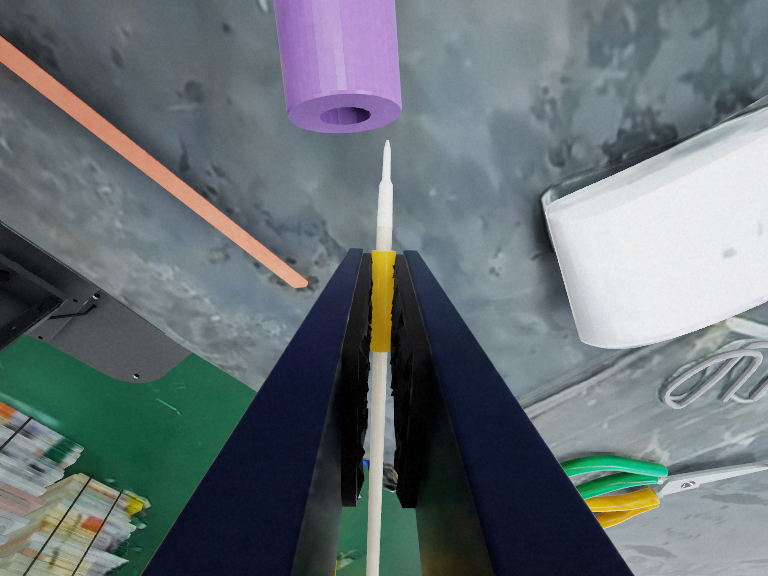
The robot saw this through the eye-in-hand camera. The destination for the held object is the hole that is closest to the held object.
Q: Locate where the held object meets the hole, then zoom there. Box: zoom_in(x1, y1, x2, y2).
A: zoom_in(300, 80, 500, 280)
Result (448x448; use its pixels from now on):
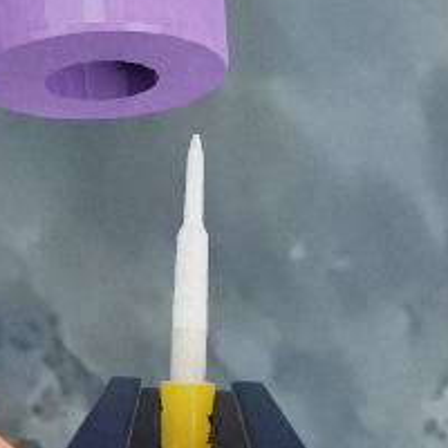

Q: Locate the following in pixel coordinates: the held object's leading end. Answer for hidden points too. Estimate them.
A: (196, 135)

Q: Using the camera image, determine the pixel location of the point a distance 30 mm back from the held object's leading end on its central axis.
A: (186, 417)

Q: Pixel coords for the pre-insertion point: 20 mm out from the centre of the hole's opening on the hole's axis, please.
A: (120, 278)

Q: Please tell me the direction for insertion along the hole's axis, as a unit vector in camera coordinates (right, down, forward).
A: [-0.08, -0.98, -0.17]

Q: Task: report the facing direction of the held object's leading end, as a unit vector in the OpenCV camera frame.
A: [0.04, -0.98, -0.19]

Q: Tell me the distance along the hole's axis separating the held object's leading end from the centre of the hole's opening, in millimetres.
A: 6 mm

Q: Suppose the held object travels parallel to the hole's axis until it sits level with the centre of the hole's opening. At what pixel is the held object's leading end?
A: (191, 74)

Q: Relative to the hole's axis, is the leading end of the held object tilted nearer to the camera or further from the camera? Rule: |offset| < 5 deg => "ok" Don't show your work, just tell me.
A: ok

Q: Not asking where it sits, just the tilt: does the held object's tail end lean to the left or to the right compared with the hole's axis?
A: left

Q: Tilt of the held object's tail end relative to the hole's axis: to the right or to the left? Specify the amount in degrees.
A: left, 7 deg

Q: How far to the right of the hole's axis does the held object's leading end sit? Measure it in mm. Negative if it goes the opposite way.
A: 9

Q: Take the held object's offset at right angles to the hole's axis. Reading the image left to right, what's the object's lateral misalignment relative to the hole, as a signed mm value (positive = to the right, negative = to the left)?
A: +9 mm
